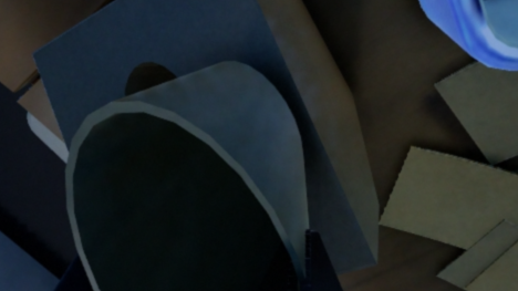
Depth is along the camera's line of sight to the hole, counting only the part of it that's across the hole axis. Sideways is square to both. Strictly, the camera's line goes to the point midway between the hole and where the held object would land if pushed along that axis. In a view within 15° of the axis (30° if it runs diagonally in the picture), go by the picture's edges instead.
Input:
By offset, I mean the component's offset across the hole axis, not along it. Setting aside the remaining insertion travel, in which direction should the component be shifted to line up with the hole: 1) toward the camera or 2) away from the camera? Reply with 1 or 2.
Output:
2

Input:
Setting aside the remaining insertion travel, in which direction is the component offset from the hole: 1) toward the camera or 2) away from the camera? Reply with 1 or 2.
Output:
1

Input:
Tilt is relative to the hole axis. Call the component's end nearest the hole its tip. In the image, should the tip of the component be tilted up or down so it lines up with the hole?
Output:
down

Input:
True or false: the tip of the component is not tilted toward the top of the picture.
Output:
False

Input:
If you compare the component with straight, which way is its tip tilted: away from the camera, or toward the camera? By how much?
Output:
Away from the camera, 5.6 degrees

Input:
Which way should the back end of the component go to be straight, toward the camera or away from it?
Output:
Away from the camera, by 5.6°.

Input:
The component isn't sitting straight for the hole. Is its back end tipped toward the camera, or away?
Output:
Toward
